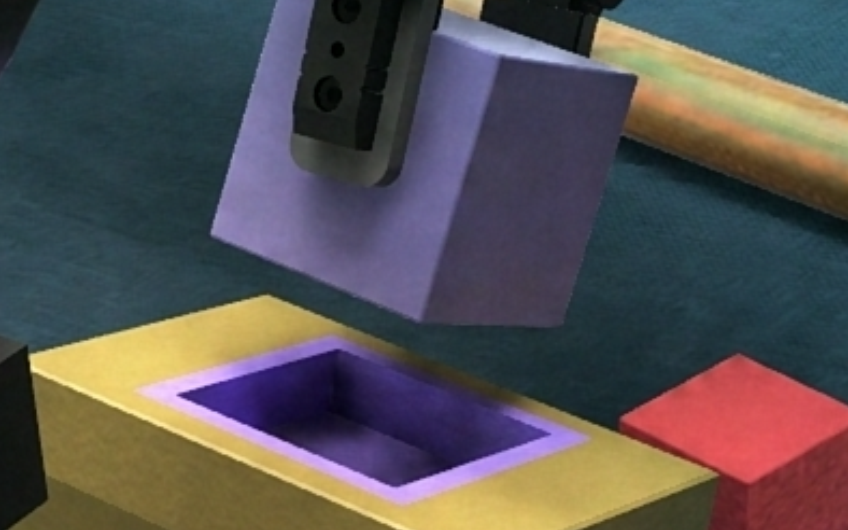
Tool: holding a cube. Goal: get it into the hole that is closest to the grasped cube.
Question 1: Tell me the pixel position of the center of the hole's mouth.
[365, 414]
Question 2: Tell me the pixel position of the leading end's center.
[386, 282]
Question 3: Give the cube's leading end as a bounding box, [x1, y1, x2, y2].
[207, 236, 562, 328]
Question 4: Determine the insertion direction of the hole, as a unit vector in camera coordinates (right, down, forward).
[-0.15, 0.93, 0.34]
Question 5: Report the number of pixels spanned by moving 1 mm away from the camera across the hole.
1.8
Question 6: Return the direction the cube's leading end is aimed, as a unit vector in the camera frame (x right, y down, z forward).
[-0.27, 0.94, 0.20]
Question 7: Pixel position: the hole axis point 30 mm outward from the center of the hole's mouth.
[392, 262]
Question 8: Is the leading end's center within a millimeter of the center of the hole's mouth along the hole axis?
No
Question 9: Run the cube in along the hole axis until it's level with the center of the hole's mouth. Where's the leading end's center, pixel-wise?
[369, 382]
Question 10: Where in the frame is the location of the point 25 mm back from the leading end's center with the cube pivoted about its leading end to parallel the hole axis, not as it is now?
[409, 156]
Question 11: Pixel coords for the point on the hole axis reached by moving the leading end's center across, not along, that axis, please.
[383, 312]
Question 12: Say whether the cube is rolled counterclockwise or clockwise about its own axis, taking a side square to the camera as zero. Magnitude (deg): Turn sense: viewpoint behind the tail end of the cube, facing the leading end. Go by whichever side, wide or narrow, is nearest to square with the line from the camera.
32° clockwise
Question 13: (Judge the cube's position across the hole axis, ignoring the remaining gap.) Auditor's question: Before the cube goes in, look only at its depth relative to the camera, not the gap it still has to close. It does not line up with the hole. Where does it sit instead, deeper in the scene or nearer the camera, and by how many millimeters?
Deeper in the scene, 18.6 mm
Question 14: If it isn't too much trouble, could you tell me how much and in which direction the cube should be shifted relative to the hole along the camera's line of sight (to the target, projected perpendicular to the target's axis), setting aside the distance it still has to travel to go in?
18.6 mm toward the camera
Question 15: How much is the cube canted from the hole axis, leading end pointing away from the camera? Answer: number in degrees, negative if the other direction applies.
-8
